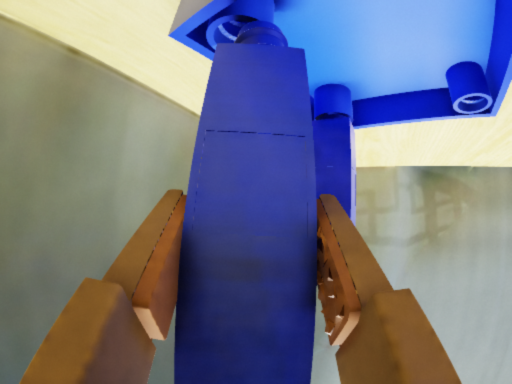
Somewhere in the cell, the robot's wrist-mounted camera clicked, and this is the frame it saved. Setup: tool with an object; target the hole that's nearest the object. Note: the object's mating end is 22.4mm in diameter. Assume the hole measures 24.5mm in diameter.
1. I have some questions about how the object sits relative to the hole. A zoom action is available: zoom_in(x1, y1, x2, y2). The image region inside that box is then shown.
zoom_in(110, 0, 410, 300)
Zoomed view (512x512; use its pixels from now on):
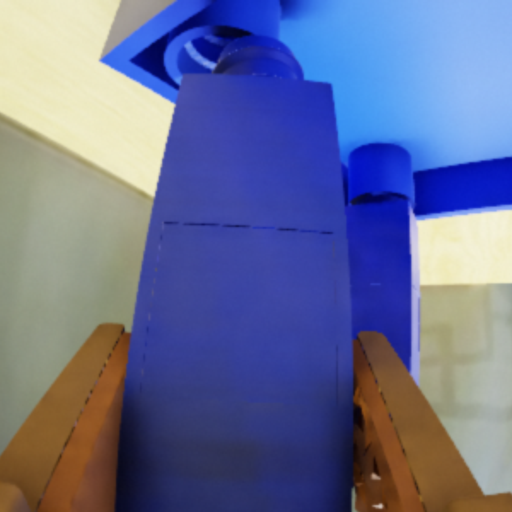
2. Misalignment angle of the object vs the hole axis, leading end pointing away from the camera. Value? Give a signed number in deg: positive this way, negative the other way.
12
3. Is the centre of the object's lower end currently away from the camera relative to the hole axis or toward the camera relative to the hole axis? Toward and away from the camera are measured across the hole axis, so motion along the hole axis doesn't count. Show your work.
Leading end at (257, 65), hole at (220, 65)
Gap along the axis ≈ 4.2 mm
Pushed straight in, it lands at (258, 54)
Its miss has a component of 14.7 px toward the camera
Scale that way ≈ 2.38 px/mm
Offset = 14.7 / 2.38 = 6.2 mm
Answer: toward
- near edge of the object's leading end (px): (262, 33)
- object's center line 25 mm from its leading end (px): (253, 127)
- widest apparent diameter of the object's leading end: 79 px
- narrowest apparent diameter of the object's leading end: 60 px
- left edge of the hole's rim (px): (176, 62)
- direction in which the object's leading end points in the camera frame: [0.05, -0.94, 0.33]
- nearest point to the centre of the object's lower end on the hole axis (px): (219, 76)
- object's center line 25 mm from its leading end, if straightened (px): (250, 141)
